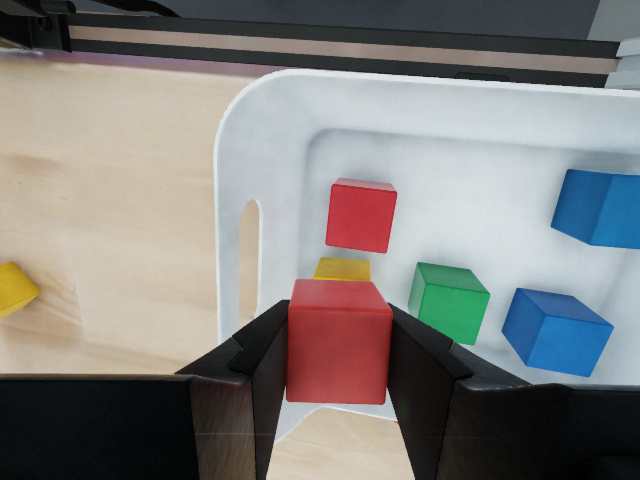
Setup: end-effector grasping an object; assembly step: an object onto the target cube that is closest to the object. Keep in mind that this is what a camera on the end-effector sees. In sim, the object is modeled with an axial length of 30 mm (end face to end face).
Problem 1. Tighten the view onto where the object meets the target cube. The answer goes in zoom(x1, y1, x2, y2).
zoom(220, 170, 490, 440)
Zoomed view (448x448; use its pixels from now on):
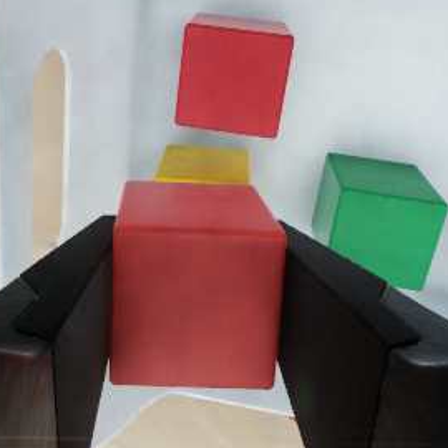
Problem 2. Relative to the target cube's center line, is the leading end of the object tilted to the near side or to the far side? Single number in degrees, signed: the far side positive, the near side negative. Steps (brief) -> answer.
If it were straight, the object would be seen about 33° from end-on
It's seen about 23° from end-on
Its back end leans 33 - 23 = 10° to the near side, so its leading end points to the far side
Answer: 10
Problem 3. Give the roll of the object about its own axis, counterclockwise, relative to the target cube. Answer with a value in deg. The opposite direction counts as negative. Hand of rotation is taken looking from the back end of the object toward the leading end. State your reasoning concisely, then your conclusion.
Across its leading end, its midline runs from (122, 241) to (250, 245)
Matched to the target cube, that would run from (122, 242) to (250, 244)
So it's rolled about 1° clockwise
Answer: -1
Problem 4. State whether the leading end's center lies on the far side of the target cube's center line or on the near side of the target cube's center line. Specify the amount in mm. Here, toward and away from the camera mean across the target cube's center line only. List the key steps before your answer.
Leading end at (186, 243), target cube at (199, 224)
Gap along the axis ≈ 36.2 mm
Pushed straight on, it lands at (200, 178)
Its miss has a component of 44.9 px to the near side
Scale that way ≈ 2.9 px/mm
Offset = 44.9 / 2.9 = 15.5 mm
Answer: 15.5 mm to the near side
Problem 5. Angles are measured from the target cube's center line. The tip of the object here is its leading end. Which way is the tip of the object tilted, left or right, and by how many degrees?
Left, 8 degrees
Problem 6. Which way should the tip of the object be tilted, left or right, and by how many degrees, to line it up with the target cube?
Right, 8 degrees
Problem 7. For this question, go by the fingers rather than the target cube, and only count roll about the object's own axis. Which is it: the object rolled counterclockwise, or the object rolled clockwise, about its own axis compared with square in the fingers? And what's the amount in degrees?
1° clockwise
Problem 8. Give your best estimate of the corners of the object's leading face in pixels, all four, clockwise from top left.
(124, 178), (255, 183), (246, 305), (120, 301)
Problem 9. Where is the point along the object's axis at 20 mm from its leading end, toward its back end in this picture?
(192, 284)
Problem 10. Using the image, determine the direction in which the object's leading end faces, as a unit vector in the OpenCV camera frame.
[-0.01, -0.15, 0.99]
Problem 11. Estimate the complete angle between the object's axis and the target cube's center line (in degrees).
13
